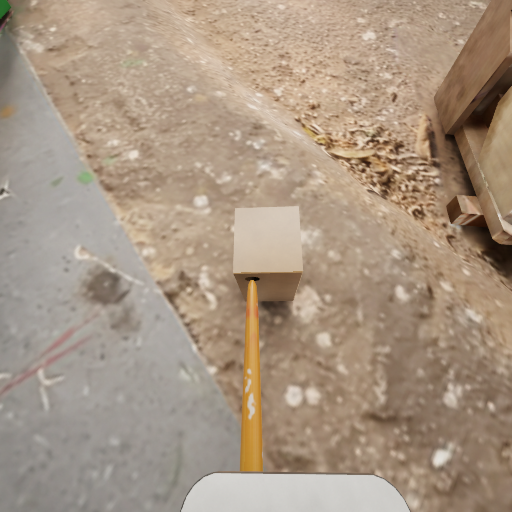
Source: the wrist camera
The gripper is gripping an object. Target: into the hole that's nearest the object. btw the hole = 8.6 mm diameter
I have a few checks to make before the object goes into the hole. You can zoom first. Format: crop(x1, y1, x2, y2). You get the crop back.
crop(210, 240, 310, 340)
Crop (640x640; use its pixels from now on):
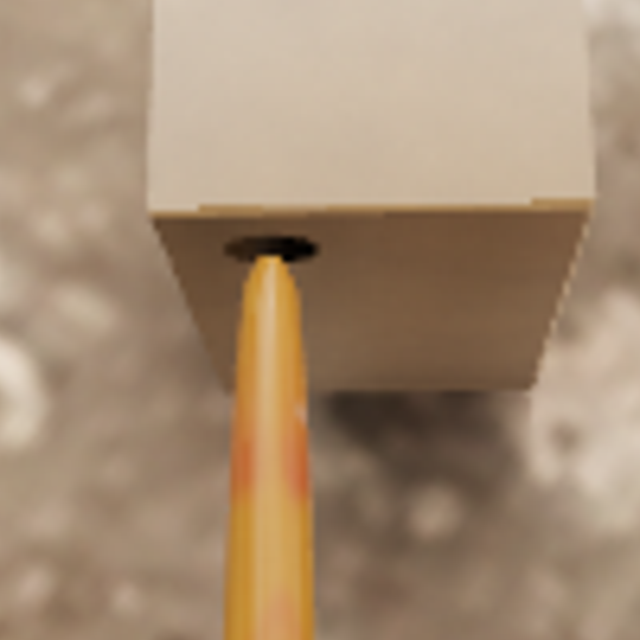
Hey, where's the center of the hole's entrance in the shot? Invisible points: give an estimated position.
(271,249)
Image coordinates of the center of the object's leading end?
(270,258)
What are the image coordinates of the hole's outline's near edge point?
(271,235)
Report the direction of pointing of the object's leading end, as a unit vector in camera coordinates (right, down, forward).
[0.00, -0.93, 0.37]
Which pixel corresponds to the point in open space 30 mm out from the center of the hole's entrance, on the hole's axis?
(270,594)
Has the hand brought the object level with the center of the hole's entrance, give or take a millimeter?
No
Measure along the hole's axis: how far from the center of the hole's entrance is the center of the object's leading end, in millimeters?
3.2 mm
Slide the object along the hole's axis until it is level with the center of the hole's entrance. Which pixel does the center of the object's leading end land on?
(270,223)
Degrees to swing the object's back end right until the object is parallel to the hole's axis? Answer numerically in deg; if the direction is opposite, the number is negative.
0
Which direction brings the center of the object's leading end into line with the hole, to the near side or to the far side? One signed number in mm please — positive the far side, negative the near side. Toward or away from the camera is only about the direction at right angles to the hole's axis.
+7.9
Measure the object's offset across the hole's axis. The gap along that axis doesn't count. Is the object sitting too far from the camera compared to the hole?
No
